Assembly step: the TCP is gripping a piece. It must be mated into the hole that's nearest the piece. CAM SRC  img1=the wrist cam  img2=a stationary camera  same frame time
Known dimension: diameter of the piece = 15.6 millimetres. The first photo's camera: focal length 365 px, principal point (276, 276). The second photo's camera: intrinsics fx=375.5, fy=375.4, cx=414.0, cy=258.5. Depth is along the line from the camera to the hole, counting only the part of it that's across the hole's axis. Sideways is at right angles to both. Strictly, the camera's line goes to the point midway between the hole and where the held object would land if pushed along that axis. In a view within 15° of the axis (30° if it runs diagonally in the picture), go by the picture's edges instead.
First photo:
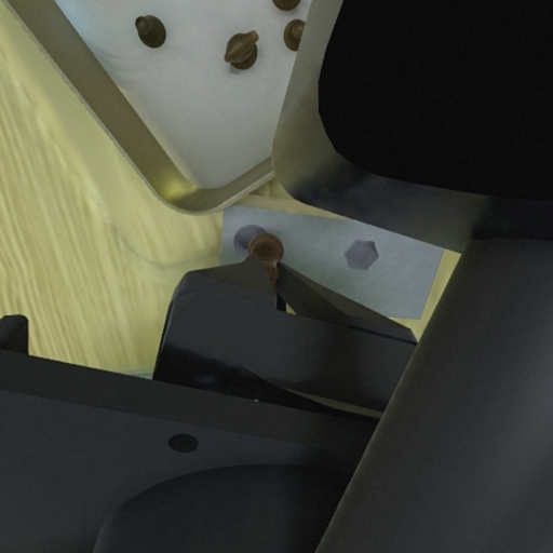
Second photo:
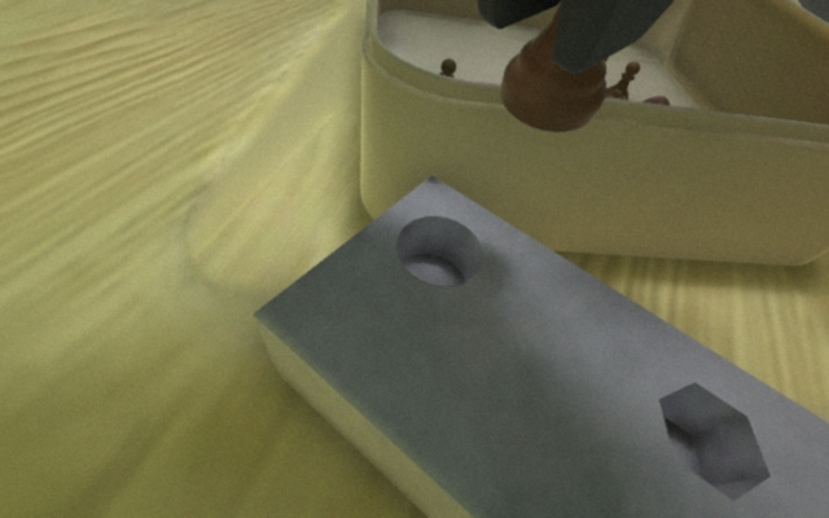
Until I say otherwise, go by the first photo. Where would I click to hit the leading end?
(266, 248)
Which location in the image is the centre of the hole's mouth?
(252, 242)
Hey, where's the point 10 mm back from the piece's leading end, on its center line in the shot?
(266, 259)
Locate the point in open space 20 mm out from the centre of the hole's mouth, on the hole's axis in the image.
(251, 255)
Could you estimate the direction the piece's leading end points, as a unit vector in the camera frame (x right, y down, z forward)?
[-0.02, -0.53, 0.84]
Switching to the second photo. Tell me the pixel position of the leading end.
(546, 100)
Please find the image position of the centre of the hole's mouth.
(440, 248)
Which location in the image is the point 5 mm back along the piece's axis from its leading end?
(558, 71)
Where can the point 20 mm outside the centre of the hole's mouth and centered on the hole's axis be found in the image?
(461, 180)
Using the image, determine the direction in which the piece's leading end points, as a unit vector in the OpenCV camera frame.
[-0.06, 0.51, 0.86]
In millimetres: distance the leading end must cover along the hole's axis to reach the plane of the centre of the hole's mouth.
35 mm
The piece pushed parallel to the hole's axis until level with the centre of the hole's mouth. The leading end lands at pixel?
(485, 238)
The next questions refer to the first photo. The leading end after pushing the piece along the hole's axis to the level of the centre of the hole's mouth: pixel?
(265, 225)
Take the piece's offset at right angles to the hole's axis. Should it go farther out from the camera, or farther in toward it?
Farther out from the camera, 9 mm.
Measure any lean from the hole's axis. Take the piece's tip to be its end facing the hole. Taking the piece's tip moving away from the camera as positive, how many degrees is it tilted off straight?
-8°
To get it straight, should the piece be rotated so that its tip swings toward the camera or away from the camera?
Away from the camera
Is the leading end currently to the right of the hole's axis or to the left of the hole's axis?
Right
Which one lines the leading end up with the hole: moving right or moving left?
Left
